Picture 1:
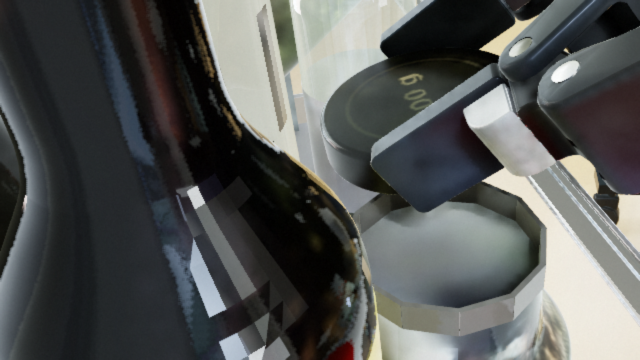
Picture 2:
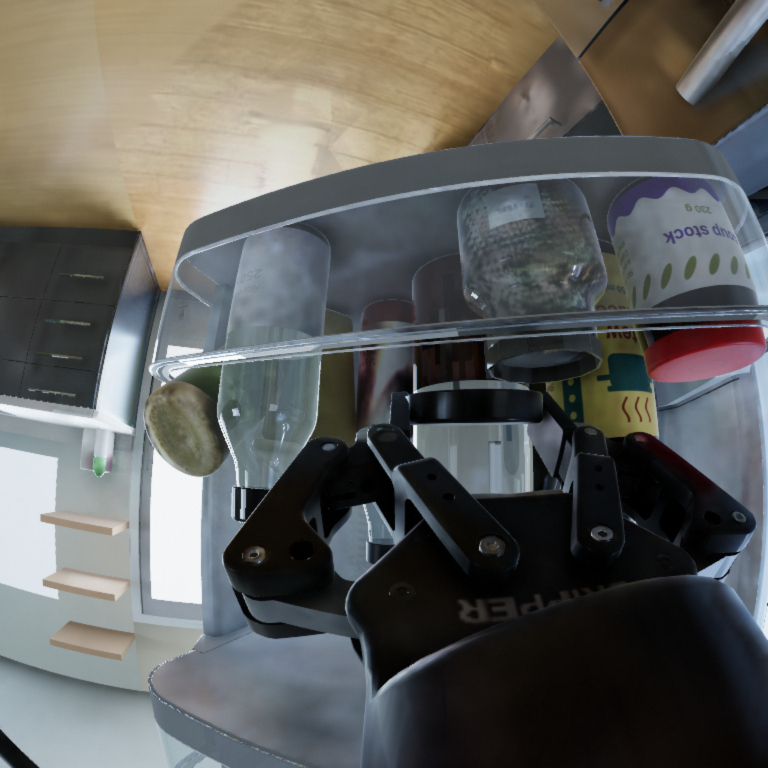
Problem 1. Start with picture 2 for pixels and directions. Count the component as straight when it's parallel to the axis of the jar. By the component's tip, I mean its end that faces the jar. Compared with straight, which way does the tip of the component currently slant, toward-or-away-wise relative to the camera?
Toward the camera

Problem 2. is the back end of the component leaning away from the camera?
yes

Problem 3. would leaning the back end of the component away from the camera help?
no

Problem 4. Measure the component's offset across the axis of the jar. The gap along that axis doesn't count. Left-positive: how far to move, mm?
-32.0 mm

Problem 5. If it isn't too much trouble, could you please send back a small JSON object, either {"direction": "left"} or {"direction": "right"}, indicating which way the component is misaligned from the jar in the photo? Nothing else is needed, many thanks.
{"direction": "left"}
